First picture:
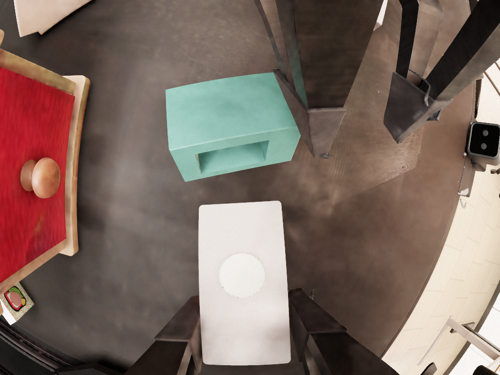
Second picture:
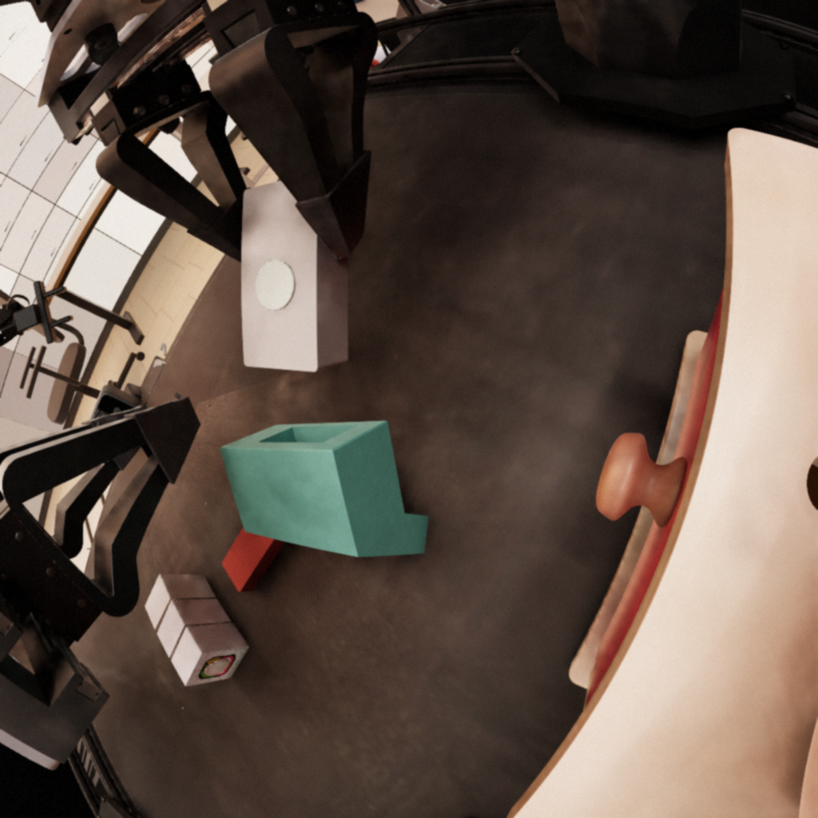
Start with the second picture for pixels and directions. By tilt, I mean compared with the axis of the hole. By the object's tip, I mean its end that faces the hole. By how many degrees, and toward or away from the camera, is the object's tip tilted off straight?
7 degrees, away from the camera.

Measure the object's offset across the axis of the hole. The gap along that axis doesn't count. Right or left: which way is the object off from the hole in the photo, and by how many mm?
Right, 1.4 mm

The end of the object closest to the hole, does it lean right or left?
It leans left.

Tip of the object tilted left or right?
Left

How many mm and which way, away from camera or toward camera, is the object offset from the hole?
1.2 mm toward the camera.

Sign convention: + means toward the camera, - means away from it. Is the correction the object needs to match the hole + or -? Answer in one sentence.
The correction is -.
